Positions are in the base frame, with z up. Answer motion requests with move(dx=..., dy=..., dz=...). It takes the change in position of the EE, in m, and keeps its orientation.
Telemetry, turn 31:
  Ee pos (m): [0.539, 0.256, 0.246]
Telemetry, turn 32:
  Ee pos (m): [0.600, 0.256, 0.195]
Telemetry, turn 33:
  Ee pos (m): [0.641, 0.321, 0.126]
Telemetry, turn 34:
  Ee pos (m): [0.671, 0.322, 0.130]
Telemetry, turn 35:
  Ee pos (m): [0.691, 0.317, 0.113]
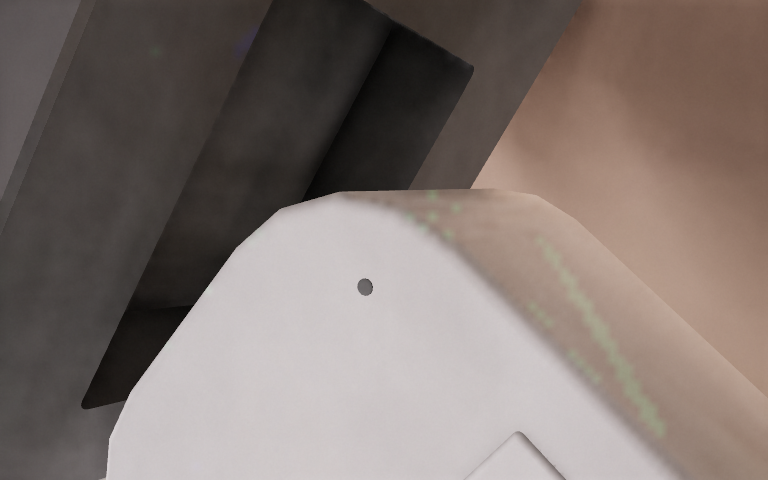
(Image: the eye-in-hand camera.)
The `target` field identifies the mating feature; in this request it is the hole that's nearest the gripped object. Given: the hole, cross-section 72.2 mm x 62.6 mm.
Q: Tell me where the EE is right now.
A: [0.691, 0.317, 0.113]
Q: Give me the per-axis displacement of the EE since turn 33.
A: [0.050, -0.004, -0.013]
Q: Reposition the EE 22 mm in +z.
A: move(dx=0.000, dy=0.000, dz=0.022)
